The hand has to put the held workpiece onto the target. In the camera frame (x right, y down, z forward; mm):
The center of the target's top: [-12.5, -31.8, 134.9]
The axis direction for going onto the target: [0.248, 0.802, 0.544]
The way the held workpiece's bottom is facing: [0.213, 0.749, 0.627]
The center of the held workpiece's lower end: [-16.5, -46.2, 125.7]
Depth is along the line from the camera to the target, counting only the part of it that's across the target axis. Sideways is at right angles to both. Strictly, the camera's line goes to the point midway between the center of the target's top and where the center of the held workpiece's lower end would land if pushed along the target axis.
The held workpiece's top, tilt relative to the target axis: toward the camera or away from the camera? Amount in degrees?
toward, 6°
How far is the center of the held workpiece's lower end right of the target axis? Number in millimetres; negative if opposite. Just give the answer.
0.5
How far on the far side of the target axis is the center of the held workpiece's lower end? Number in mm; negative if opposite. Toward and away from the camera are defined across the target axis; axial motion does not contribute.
0.4
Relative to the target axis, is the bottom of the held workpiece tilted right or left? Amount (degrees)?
left, 1°
